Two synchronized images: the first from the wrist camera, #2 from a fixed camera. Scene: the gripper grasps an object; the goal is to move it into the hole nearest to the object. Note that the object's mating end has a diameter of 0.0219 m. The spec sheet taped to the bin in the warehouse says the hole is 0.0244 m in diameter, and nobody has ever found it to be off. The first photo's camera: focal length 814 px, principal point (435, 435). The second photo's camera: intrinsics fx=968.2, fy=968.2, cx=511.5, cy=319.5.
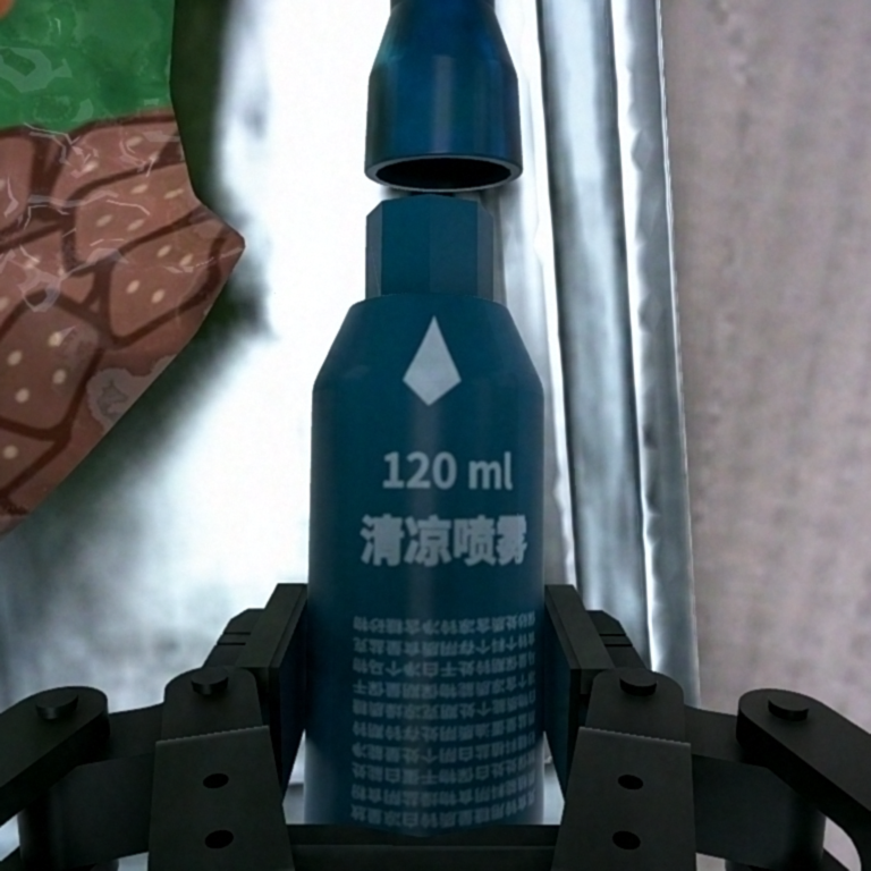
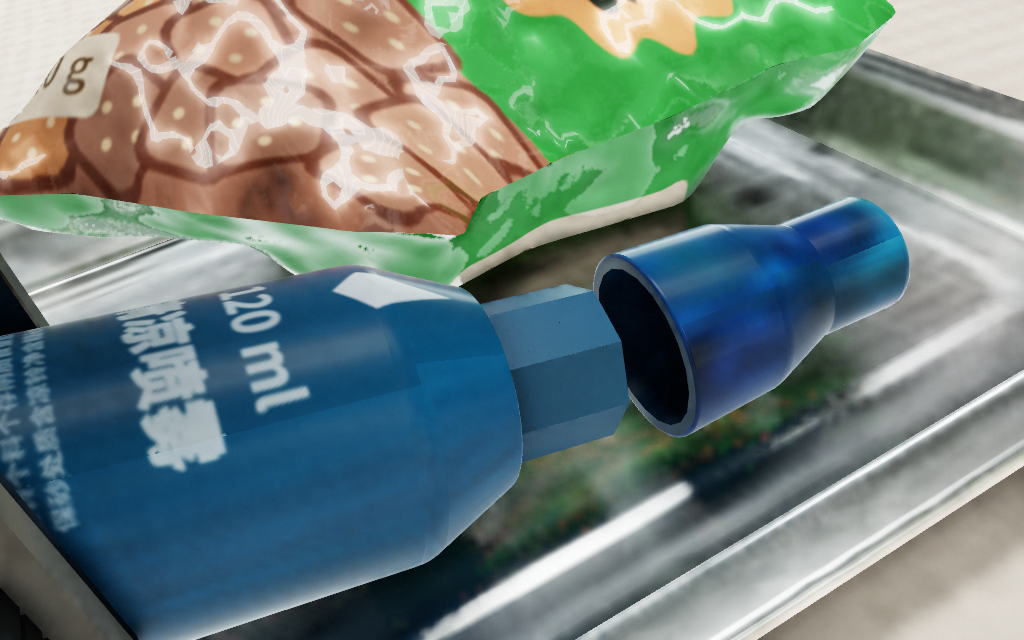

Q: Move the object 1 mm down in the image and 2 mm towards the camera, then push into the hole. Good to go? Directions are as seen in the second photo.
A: No. Tilt the object's tail end 7.1° down in the image and 5.2° away from the camera, pivoting on its leading end. Then make that move, and slide it straight in.
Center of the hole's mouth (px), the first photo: (443, 175)
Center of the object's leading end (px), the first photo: (429, 216)
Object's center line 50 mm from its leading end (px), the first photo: (426, 487)
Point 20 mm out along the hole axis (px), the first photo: (444, 284)
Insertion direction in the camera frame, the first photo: [-0.01, -1.00, -0.08]
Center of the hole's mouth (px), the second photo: (641, 347)
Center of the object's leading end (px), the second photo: (589, 358)
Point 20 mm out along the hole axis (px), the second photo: (522, 397)
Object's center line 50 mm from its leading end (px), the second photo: (253, 448)
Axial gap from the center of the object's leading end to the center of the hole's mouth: 7 mm
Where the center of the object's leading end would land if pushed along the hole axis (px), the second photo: (632, 340)
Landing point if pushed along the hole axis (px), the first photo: (429, 175)
